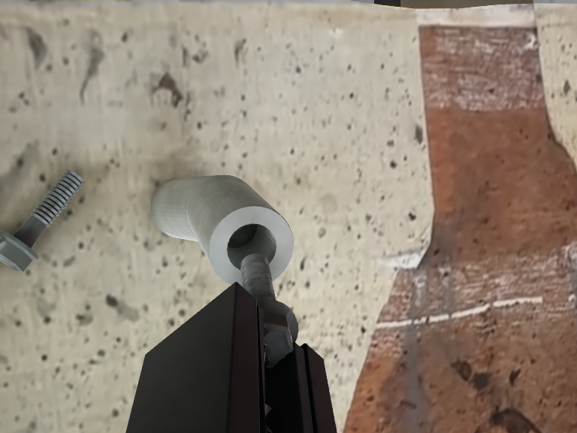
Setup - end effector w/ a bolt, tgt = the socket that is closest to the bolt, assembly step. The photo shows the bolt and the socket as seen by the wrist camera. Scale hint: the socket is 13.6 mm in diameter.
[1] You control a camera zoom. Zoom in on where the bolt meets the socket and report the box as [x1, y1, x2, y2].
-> [160, 200, 320, 360]
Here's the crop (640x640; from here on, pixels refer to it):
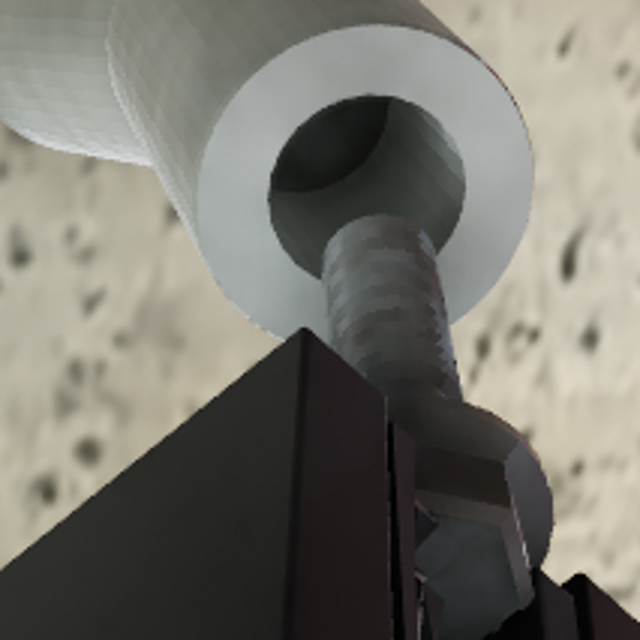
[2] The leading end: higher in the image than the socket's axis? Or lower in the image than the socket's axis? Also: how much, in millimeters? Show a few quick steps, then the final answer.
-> Leading end at x=379, y=266, socket at x=367, y=192
Gap along the axis ≈ 1.9 mm
Pushed straight in, it lands at x=372, y=257
Its miss has a component of 64.9 px toward the bottom of the picture
Scale that way ≈ 14.1 px/mm
Offset = 64.9 / 14.1 = 4.6 mm
Answer: lower, 4.6 mm
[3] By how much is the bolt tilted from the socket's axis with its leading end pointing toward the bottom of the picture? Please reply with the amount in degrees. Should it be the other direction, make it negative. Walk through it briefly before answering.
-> Leading end at x=379, y=266
30 mm back along its center line: x=416, y=514
If it were straight, that would be at x=500, y=434
The difference has a component of 76.0 px toward the bottom of the picture
At about 16.32 px/mm, that's 76.0 / 16.32 = 4.7 mm
Its tail end leans asin(4.7 / 30) = 9° that way, so its leading end points toward the top of the picture
Answer: -9
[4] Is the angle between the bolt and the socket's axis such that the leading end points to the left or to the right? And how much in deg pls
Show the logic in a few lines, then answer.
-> Leading end at x=379, y=266
30 mm back along its center line: x=416, y=514
If it were straight, that would be at x=500, y=434
The difference has a component of 81.9 px to the left
At about 17.13 px/mm, that's 81.9 / 17.13 = 4.8 mm
Its tail end leans asin(4.8 / 30) = 9° that way, so its leading end points to the right
Answer: right, 9°
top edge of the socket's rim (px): x=366, y=94
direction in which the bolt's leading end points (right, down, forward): [-0.12, -0.40, 0.91]
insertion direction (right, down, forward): [-0.28, -0.25, 0.93]
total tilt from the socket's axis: 13°
